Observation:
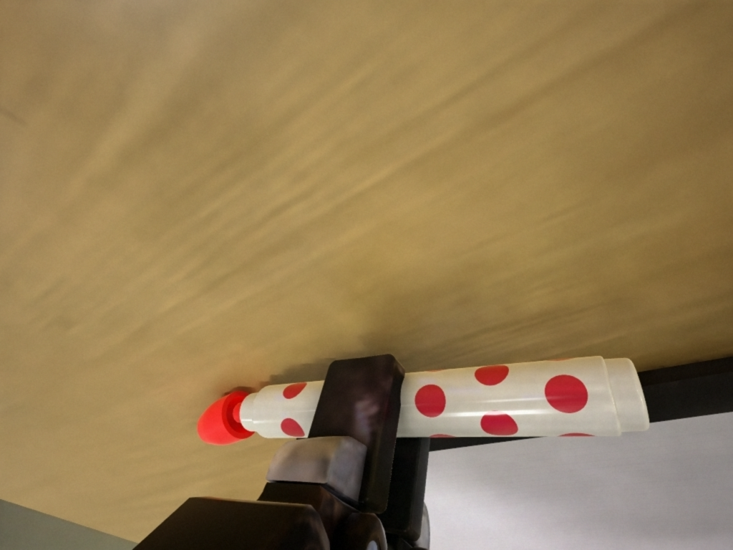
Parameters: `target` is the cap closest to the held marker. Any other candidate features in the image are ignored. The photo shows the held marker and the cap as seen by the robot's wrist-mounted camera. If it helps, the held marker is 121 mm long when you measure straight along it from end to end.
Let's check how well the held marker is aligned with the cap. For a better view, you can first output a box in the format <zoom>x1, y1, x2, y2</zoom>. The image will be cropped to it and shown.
<zoom>210, 340, 370, 500</zoom>
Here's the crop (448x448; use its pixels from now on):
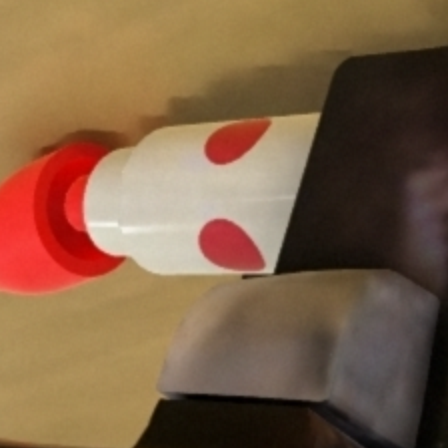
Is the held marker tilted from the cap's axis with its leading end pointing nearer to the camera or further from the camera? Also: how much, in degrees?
nearer, 1°
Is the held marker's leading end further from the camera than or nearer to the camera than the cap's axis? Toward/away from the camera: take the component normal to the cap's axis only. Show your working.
Leading end at (79, 203), cap at (89, 207)
Gap along the axis ≈ 3.9 mm
Pushed straight in, it lands at (59, 211)
Its miss has a component of 29.2 px nearer to the camera
Scale that way ≈ 6.42 px/mm
Offset = 29.2 / 6.42 = 4.5 mm
So: nearer
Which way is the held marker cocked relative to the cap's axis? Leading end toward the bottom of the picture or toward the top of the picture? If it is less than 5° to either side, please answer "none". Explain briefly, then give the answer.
Leading end at (79, 203)
30 mm back along its center line: (263, 194)
If it were straight, that would be at (244, 132)
The difference has a component of 64.4 px toward the bottom of the picture
At about 8.88 px/mm, that's 64.4 / 8.88 = 7.3 mm
Its back end leans asin(7.3 / 30) = 14° that way, so its leading end points toward the top of the picture
So: up
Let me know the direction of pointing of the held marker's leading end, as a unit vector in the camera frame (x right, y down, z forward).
[-0.87, 0.20, 0.46]
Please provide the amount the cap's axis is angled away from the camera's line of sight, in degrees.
40°
